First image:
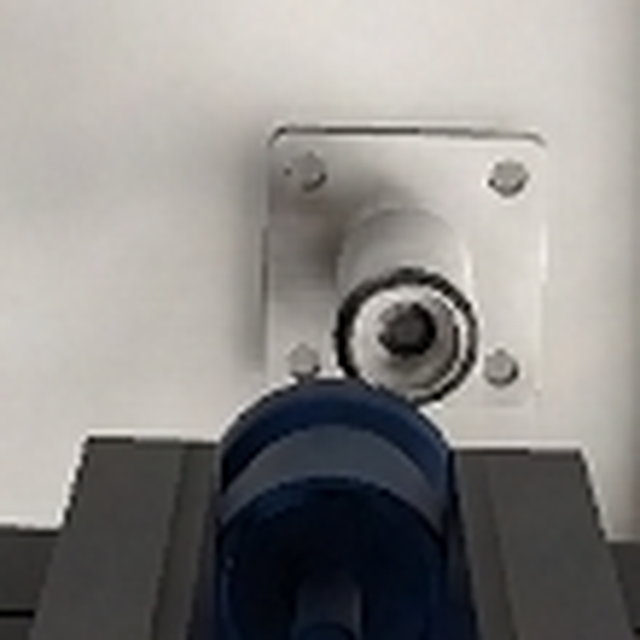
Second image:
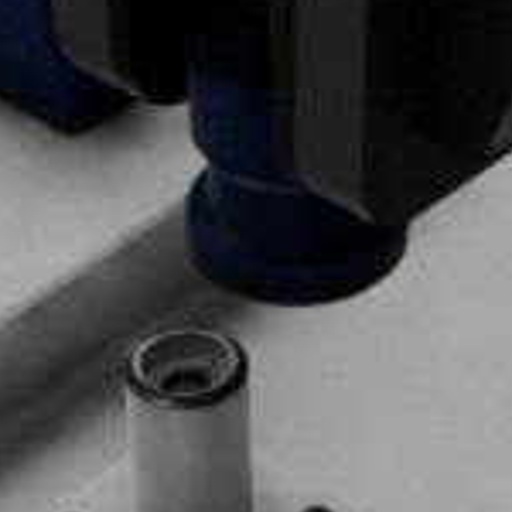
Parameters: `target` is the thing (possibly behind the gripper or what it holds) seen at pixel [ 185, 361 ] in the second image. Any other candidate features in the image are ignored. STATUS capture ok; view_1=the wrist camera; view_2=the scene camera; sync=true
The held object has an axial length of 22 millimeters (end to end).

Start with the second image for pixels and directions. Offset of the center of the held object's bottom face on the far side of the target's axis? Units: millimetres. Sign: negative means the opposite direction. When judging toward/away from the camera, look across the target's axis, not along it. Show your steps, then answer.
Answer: The second image: leading end at (296, 241), target at (185, 361)
The first image: leading end at (333, 498), target at (406, 340)
Let g be the gap along the axis, d the offset away from the second image's camera, and s the offset to the right in the second image
s ≈ 7.6 mm
In the second image it looks 7.3 mm out along the axis: 0.76 g + 0.65 d - 0.02 s = 7.3
In the first image it looks -4.4 mm across the axis (right is positive): 0.66 d - 0.75 s = -4.4
Solving: g = 8.1 mm, d = 2.0 mm
So: 2.0
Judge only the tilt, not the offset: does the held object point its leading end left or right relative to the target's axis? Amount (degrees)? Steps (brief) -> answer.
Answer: Leading end at (296, 241)
10 mm back along its center line: (296, 109)
If it were straight, that would be at (294, 110)
The difference has a component of 1.6 px right
At about 16.26 px/mm, that's 1.6 / 16.26 = 0.1 mm
Its back end leans asin(0.1 / 10) = 1° that way, so its leading end points left
So: 1 deg left
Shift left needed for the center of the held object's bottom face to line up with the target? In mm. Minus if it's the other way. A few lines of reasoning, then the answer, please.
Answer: Leading end at (296, 241), target at (185, 361)
Gap along the axis ≈ 8.1 mm
Pushed straight on, it lands at (297, 337)
Its miss has a component of 113.3 px right
Scale that way ≈ 14.96 px/mm
Offset = 113.3 / 14.96 = 7.6 mm
So: 7.6
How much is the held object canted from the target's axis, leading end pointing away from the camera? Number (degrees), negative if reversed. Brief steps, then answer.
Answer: If it were straight, the held object would be seen about 52° from end-on
It's seen about 53° from end-on
Its back end leans 53 - 52 = 1° away from the camera, so its leading end points towards the camera
So: -1
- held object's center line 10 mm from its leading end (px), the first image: (330, 566)
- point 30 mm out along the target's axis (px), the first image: (413, 523)
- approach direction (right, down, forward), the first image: [0.00, -0.22, 0.98]
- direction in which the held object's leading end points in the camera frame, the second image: [0.03, 0.69, 0.72]
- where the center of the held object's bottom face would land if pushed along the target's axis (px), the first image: (335, 451)
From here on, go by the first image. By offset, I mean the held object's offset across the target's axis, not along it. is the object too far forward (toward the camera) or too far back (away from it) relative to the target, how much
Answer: too far back, 6.7 mm
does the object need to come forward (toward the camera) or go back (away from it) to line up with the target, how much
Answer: forward, 6.7 mm
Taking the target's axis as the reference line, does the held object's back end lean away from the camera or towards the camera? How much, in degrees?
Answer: 1 deg away
